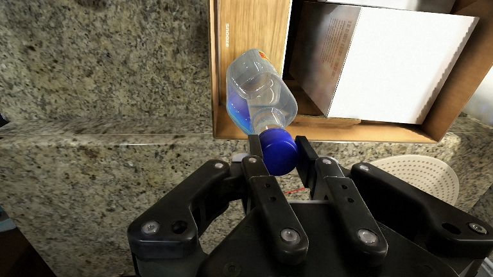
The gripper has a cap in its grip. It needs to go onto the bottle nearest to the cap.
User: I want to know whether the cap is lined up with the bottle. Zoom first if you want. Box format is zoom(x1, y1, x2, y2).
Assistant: zoom(230, 100, 330, 200)
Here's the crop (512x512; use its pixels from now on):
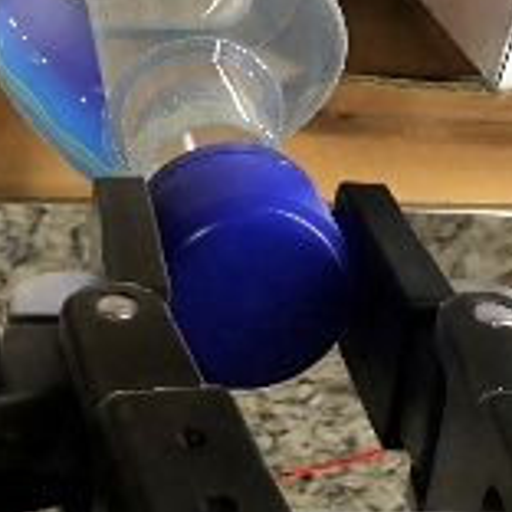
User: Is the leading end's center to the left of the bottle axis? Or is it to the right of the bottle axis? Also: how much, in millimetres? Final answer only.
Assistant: 0.4 mm left
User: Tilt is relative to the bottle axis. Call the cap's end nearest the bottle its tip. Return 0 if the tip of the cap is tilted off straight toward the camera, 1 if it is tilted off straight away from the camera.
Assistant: 1
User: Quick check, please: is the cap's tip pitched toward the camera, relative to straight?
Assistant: No
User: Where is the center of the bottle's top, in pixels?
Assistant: (212, 184)
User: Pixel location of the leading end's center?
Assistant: (225, 234)
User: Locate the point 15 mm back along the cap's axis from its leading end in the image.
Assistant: (242, 281)
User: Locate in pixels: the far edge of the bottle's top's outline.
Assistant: (231, 244)
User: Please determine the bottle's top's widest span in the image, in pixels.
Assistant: 156
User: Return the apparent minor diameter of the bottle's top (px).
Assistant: 128
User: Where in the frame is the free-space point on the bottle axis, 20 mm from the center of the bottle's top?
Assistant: (235, 255)
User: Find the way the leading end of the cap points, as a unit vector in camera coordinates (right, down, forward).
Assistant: [-0.04, -0.40, 0.91]
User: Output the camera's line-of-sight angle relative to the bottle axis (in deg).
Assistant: 34
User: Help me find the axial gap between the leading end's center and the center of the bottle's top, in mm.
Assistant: 14.3
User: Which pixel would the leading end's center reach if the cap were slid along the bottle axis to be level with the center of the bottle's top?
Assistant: (209, 184)
